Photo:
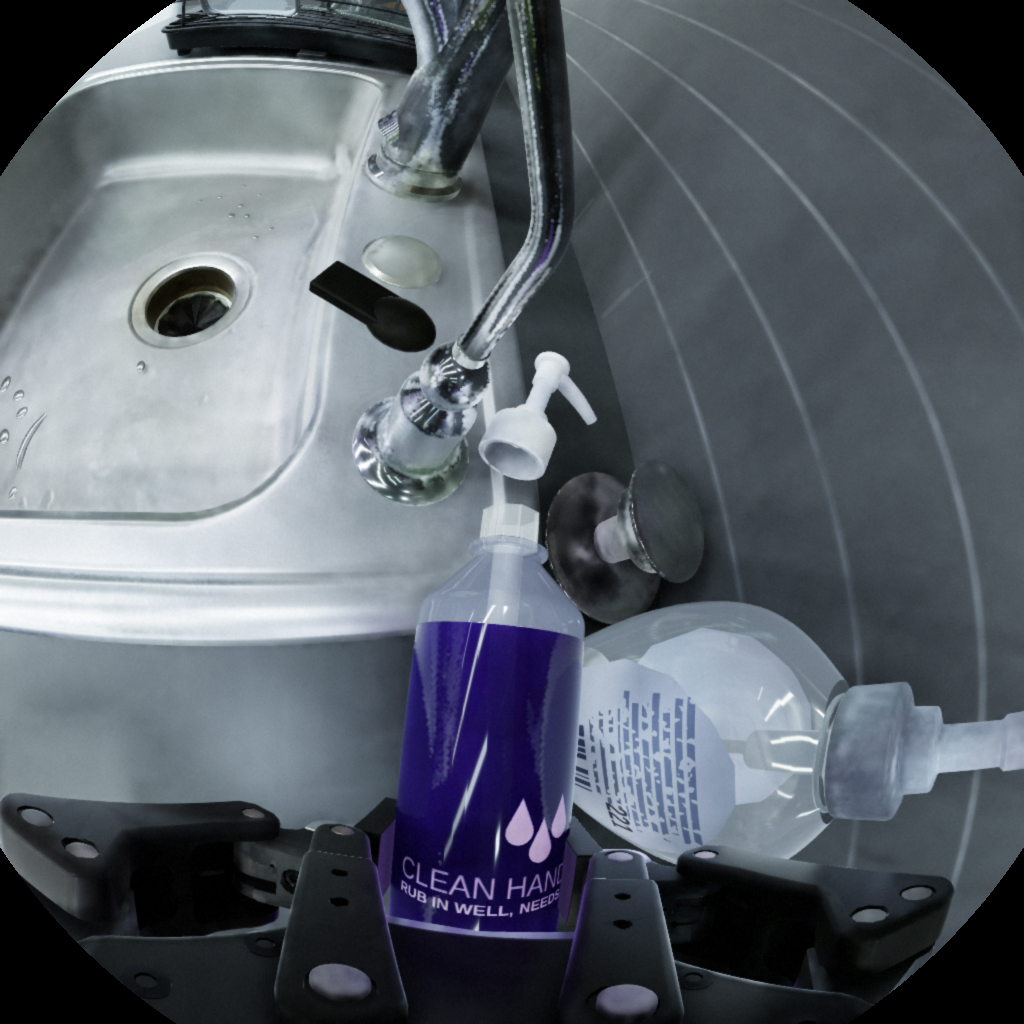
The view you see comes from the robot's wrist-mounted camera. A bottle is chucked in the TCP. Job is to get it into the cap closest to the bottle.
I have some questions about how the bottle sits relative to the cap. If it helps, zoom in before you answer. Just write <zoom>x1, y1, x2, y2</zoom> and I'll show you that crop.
<zoom>290, 410, 660, 780</zoom>
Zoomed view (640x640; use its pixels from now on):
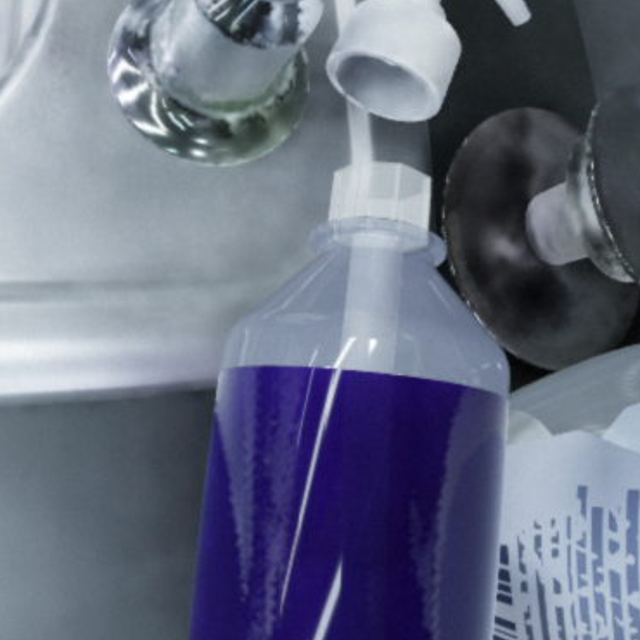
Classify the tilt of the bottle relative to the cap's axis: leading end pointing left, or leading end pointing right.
Left
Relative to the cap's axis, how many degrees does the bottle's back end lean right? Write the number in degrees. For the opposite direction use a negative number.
15
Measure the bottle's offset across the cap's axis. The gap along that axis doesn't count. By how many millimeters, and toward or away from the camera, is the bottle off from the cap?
2.8 mm toward the camera.
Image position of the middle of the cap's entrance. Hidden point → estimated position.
(381, 88)
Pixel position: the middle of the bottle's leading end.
(383, 183)
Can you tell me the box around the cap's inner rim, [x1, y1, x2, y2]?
[335, 55, 430, 117]
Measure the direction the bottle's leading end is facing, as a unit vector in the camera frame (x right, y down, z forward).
[0.09, -0.90, 0.43]
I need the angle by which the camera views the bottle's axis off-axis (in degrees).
65
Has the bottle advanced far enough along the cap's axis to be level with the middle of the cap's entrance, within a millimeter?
No
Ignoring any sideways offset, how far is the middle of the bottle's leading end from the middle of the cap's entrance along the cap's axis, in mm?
19.9 mm
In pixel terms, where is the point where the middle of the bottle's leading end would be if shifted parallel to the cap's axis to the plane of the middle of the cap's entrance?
(419, 96)
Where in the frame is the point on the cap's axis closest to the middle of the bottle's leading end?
(343, 172)
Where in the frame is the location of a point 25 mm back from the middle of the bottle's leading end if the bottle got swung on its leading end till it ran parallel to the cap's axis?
(331, 308)
